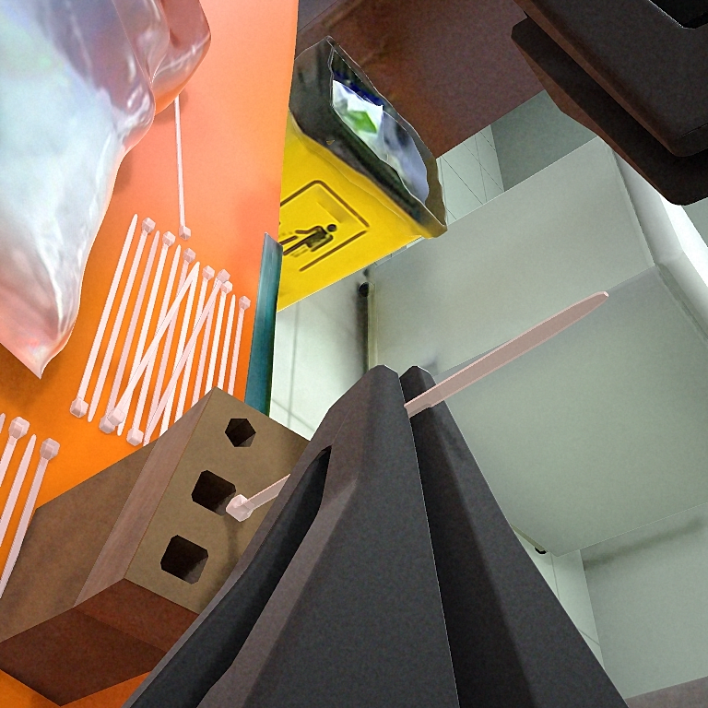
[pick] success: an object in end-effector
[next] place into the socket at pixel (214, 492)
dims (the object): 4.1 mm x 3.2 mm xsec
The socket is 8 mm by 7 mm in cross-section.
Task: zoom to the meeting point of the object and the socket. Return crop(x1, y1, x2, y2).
crop(180, 460, 310, 590)
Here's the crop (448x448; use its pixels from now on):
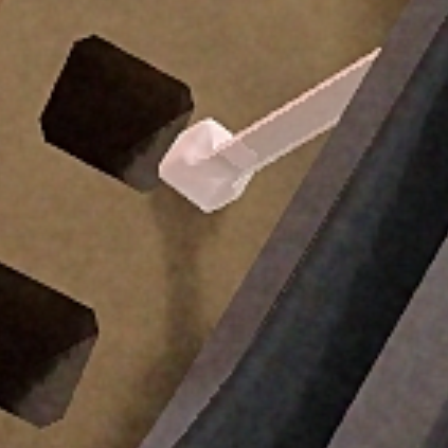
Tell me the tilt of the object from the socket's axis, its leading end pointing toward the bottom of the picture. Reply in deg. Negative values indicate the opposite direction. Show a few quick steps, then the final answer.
Leading end at (193, 174)
20 mm back along its center line: (347, 82)
If it were straight, that would be at (350, 82)
The difference has a component of 0.9 px toward the bottom of the picture
At about 18.91 px/mm, that's 0.9 / 18.91 = 0.0 mm
Its tail end leans asin(0.0 / 20) = 0° that way
Answer: 0
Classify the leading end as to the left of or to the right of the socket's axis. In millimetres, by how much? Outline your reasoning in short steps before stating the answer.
Leading end at (193, 174), socket at (118, 113)
Gap along the axis ≈ 1.0 mm
Pushed straight in, it lands at (186, 178)
Its miss has a component of 72.8 px to the right
Scale that way ≈ 16.64 px/mm
Offset = 72.8 / 16.64 = 4.4 mm
Answer: Right, 4.4 mm
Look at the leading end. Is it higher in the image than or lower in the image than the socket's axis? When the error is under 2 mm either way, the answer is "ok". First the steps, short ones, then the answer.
Leading end at (193, 174), socket at (118, 113)
Gap along the axis ≈ 1.0 mm
Pushed straight in, it lands at (186, 178)
Its miss has a component of 54.6 px toward the bottom of the picture
Scale that way ≈ 17.27 px/mm
Offset = 54.6 / 17.27 = 3.2 mm
Answer: Lower
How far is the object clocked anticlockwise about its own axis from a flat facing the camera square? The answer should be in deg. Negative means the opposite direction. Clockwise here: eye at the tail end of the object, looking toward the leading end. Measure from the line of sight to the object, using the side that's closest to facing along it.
25
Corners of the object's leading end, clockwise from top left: (178, 131), (235, 174), (207, 218), (150, 175)
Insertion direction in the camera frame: [-0.51, 0.38, 0.77]
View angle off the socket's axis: 27°
